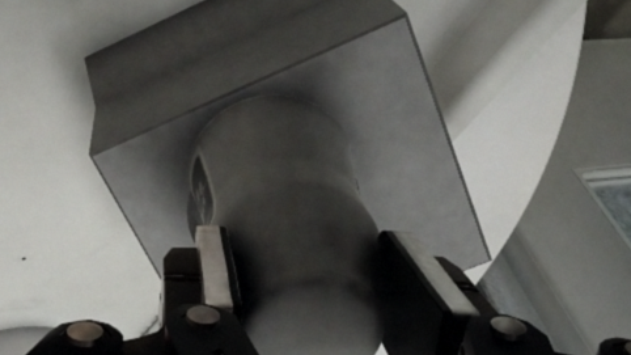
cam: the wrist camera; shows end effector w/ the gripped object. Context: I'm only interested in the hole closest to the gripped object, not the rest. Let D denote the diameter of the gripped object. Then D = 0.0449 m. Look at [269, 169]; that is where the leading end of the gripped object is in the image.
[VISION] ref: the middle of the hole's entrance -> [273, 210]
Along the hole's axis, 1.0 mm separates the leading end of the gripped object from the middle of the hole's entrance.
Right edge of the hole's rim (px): [358, 185]
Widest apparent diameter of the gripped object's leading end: 165 px
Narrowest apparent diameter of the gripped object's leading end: 143 px
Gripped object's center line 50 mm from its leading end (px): [298, 277]
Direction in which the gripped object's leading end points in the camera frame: [0.02, -0.45, 0.89]
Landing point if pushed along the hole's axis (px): [269, 168]
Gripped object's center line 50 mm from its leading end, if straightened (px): [304, 273]
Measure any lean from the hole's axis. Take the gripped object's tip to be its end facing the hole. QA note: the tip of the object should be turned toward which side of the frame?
Left
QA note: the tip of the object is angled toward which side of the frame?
Right
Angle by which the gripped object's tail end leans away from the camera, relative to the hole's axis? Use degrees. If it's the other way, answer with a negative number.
1
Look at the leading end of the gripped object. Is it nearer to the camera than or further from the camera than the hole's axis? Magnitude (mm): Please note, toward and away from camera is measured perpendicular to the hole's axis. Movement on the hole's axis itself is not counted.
Nearer, 13.3 mm
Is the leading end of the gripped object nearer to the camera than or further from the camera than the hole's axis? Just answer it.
Nearer
